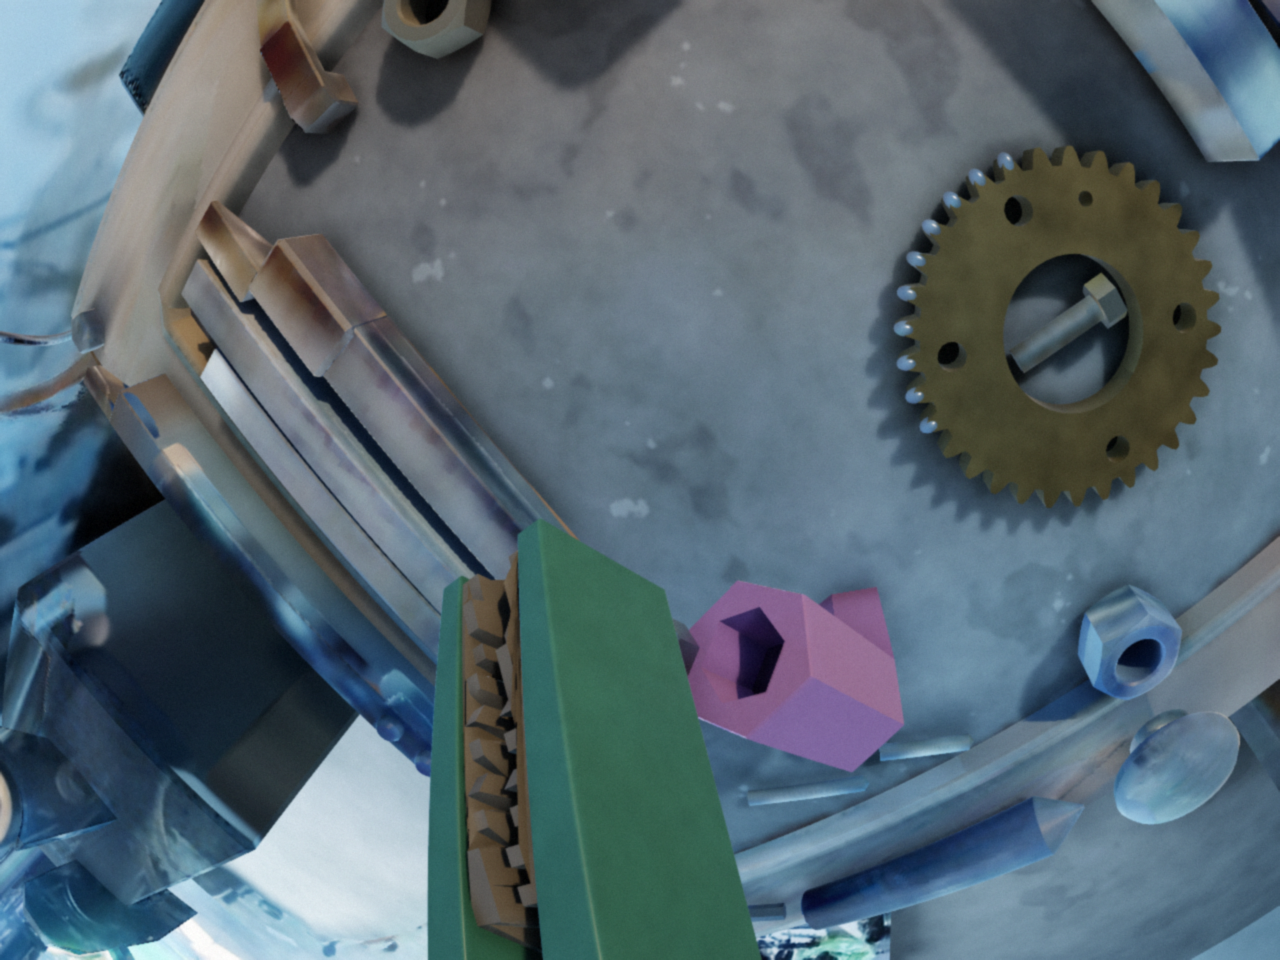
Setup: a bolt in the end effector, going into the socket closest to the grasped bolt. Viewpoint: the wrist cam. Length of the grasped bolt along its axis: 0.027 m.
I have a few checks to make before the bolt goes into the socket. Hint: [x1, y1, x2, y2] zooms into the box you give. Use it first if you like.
[610, 540, 860, 790]
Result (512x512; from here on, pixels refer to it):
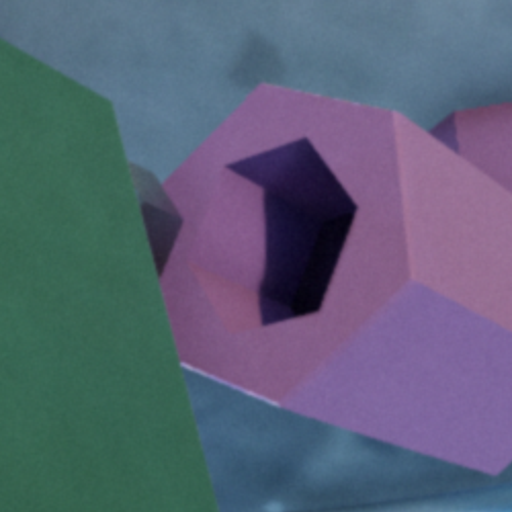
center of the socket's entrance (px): (269, 235)
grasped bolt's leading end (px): (126, 237)
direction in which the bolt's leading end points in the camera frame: [0.65, 0.46, 0.60]
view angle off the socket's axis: 39°
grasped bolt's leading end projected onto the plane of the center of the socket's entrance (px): (194, 269)
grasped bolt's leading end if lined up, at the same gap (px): (203, 201)
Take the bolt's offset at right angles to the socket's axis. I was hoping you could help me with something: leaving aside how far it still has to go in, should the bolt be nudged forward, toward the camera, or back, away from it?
forward
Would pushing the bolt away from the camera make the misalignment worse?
Yes
